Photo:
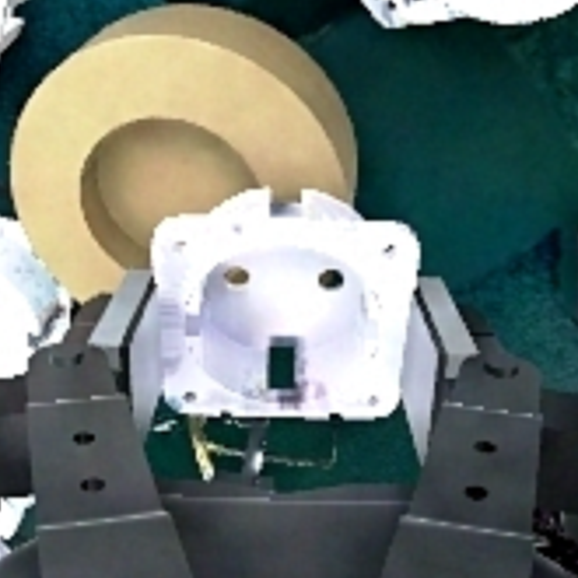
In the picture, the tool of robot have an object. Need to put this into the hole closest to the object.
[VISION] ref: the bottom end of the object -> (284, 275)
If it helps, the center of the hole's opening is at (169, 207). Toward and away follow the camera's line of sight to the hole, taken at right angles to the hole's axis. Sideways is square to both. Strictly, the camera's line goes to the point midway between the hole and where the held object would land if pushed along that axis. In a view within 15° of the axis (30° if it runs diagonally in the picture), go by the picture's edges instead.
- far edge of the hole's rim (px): (143, 279)
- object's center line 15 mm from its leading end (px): (283, 318)
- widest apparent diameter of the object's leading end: 201 px
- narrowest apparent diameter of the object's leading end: 167 px
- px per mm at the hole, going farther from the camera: 3.9
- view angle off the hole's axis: 34°
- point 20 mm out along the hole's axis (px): (141, 257)
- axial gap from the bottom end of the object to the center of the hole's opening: 10.4 mm
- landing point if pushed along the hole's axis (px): (291, 248)
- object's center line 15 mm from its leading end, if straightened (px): (271, 318)
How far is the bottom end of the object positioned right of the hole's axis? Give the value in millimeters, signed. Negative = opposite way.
27.7
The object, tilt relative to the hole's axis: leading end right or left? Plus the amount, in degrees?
left, 8°
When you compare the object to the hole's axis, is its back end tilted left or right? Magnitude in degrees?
right, 8°
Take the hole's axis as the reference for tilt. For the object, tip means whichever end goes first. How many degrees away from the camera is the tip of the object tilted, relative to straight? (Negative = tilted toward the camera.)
4°
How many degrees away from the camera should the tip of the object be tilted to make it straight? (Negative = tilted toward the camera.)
-4°
